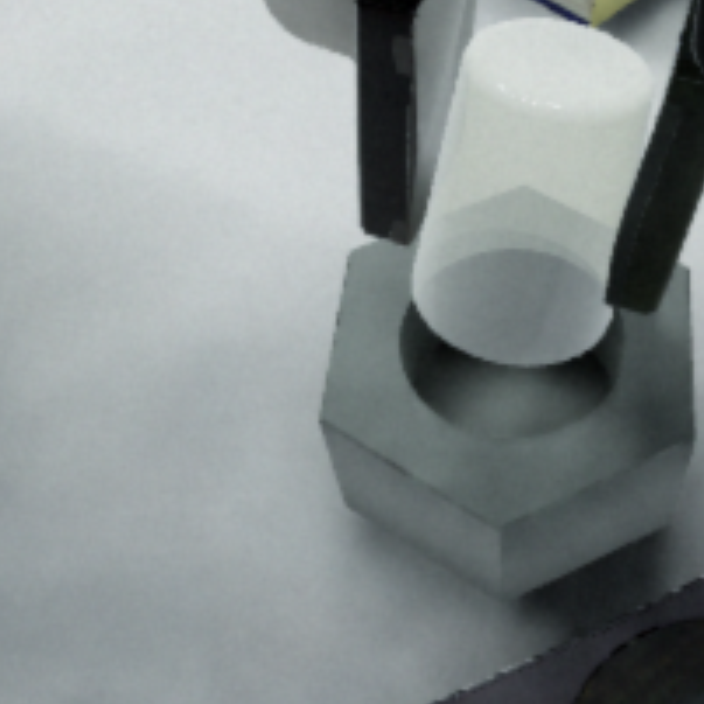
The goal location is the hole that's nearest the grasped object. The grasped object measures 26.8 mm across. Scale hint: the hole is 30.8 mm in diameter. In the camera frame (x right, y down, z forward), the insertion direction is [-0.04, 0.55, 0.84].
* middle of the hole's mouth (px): (512, 338)
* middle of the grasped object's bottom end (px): (512, 293)
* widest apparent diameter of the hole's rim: 227 px
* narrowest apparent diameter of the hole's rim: 188 px
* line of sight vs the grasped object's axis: 49 deg
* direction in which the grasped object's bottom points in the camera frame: [-0.19, 0.70, 0.69]
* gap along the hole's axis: 6.2 mm
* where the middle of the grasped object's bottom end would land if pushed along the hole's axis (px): (512, 320)
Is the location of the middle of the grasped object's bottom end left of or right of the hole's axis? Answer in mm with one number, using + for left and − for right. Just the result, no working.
0.0
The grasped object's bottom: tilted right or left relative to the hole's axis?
left
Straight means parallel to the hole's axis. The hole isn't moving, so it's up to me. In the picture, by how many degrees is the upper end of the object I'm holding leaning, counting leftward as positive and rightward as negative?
-9°
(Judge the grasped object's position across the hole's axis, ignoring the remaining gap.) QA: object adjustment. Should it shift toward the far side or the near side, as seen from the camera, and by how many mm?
Near side, 3.0 mm
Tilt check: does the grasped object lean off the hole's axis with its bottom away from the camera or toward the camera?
toward
